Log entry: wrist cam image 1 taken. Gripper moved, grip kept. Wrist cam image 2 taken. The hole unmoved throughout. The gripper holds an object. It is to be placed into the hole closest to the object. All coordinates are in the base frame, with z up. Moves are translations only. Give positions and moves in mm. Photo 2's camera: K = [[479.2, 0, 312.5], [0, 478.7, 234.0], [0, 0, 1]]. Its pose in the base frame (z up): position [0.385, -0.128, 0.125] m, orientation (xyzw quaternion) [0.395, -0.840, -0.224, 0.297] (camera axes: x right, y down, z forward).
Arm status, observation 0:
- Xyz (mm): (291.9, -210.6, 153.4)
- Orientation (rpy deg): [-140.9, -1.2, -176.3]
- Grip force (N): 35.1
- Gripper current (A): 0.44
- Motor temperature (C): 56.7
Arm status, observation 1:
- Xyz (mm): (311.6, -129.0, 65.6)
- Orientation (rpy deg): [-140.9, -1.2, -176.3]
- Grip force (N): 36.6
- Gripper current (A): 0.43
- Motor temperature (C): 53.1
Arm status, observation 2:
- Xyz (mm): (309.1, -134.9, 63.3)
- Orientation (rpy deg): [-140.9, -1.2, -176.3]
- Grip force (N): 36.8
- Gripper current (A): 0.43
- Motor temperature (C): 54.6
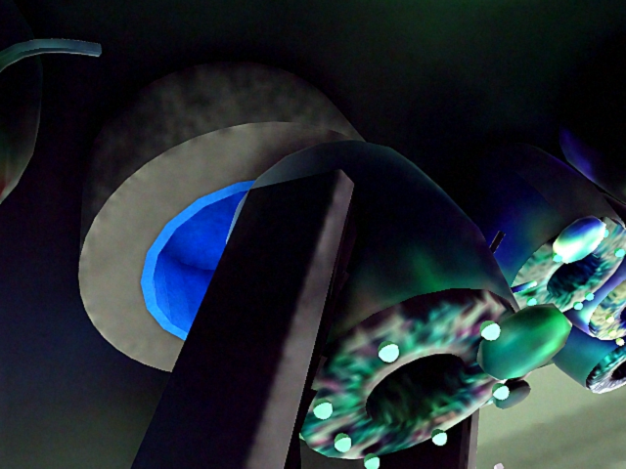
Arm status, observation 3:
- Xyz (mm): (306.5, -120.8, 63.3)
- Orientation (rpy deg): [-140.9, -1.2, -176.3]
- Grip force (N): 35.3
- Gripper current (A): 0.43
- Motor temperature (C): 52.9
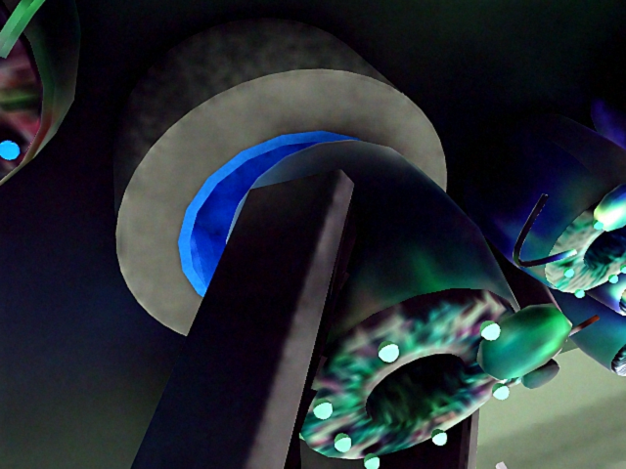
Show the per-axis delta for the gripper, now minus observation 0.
(14.6, 89.8, -90.1)

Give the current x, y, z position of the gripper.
(306.5, -120.8, 63.3)

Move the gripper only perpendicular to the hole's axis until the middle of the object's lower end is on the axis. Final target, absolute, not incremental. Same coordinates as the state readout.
(305.9, -113.0, 63.3)
